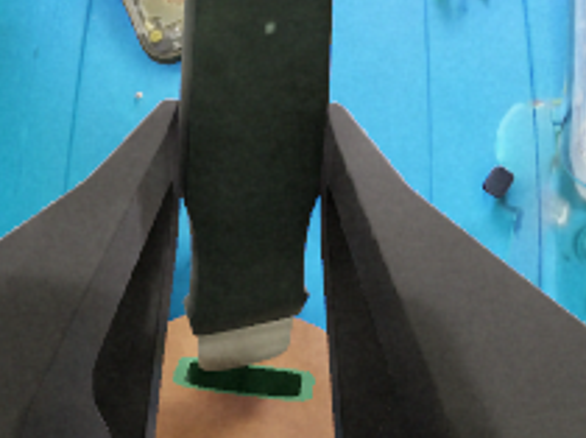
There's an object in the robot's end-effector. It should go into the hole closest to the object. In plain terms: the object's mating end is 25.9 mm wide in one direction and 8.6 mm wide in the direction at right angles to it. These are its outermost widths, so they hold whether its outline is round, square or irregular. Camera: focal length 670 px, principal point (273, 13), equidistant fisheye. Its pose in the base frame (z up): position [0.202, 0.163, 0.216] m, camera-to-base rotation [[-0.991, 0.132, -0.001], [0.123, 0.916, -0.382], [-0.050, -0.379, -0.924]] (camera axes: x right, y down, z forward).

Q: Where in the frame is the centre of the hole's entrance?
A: (243, 379)
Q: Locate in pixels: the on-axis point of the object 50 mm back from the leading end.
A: (251, 199)
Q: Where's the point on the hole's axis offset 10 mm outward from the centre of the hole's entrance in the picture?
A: (245, 347)
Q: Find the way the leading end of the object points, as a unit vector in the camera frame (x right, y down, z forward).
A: [-0.05, 0.92, 0.38]
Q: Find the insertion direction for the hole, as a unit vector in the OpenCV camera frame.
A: [-0.06, 0.98, 0.20]
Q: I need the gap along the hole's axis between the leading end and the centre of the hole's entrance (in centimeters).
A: 0.51 cm
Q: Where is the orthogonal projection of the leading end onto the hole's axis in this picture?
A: (244, 363)
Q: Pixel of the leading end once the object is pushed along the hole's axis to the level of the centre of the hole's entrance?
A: (243, 380)
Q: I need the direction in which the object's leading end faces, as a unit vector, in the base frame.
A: [0.17, 0.69, -0.70]
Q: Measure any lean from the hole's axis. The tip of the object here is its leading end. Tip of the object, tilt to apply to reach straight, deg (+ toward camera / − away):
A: 11°
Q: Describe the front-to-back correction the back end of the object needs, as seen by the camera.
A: Leaning away from the camera
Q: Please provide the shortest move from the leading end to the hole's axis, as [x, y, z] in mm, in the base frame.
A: [-0.1, -0.3, -0.5]
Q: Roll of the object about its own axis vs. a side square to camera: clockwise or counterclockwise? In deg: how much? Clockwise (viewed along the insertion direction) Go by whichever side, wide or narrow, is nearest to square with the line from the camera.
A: counterclockwise, 19 degrees
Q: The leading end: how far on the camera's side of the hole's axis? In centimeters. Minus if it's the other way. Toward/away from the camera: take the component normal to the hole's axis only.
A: 0.06
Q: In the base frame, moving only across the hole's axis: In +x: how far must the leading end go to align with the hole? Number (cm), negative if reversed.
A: -0.01
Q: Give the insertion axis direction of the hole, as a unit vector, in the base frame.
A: [0.19, 0.81, -0.55]
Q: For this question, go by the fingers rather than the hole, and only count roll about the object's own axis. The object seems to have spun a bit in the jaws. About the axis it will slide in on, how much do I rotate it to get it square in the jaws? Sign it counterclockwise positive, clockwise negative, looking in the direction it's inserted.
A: -19°
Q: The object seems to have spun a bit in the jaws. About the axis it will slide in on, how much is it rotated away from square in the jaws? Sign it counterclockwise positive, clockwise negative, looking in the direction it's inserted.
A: 19°
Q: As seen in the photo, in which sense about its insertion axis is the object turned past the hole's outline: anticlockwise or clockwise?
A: anticlockwise
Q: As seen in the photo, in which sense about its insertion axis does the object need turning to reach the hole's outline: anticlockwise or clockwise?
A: clockwise
